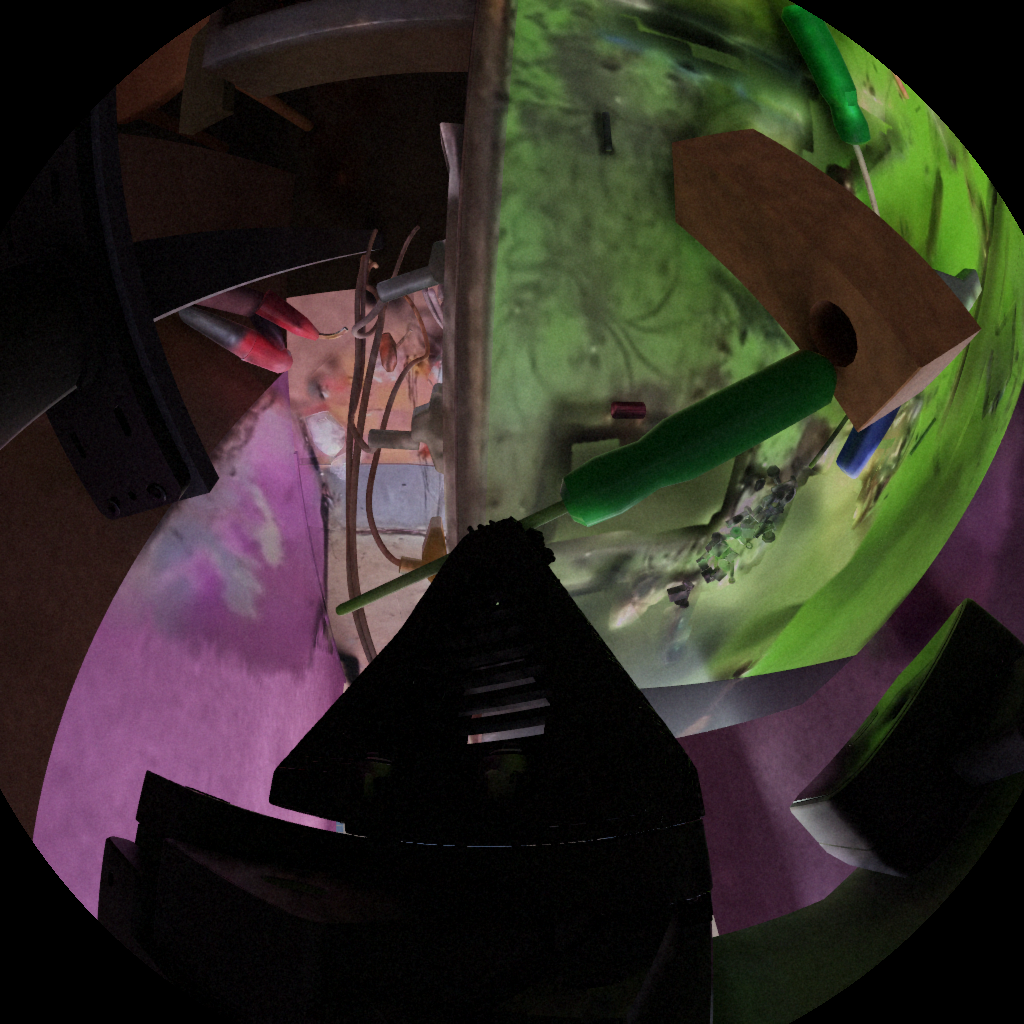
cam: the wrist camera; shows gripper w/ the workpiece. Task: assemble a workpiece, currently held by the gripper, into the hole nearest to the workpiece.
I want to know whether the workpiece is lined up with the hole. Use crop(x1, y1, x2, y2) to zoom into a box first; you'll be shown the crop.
crop(650, 160, 940, 450)
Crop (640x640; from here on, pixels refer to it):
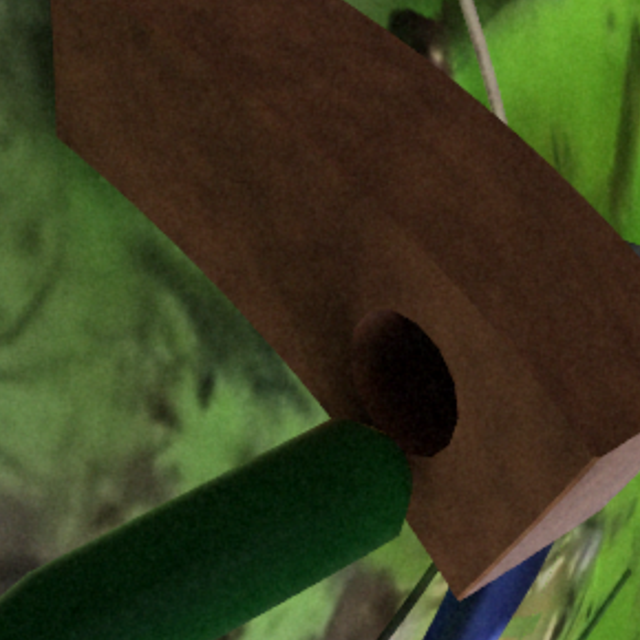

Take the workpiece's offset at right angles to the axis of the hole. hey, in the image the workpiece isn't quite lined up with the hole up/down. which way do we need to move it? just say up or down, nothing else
up

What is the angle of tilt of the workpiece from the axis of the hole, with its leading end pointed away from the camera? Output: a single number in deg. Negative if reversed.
-1

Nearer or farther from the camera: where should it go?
nearer

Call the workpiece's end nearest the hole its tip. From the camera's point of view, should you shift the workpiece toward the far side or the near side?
The near side

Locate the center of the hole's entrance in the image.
(402, 384)

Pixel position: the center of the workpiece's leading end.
(386, 466)

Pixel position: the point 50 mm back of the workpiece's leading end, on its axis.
(75, 628)

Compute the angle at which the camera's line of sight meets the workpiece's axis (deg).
53 deg

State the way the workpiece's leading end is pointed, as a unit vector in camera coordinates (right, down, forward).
[0.87, -0.44, -0.20]

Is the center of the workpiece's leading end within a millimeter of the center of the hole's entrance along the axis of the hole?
Yes

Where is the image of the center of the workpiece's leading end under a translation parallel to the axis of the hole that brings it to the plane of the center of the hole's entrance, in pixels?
(389, 465)

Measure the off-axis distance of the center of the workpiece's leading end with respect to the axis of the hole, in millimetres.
12.9 mm
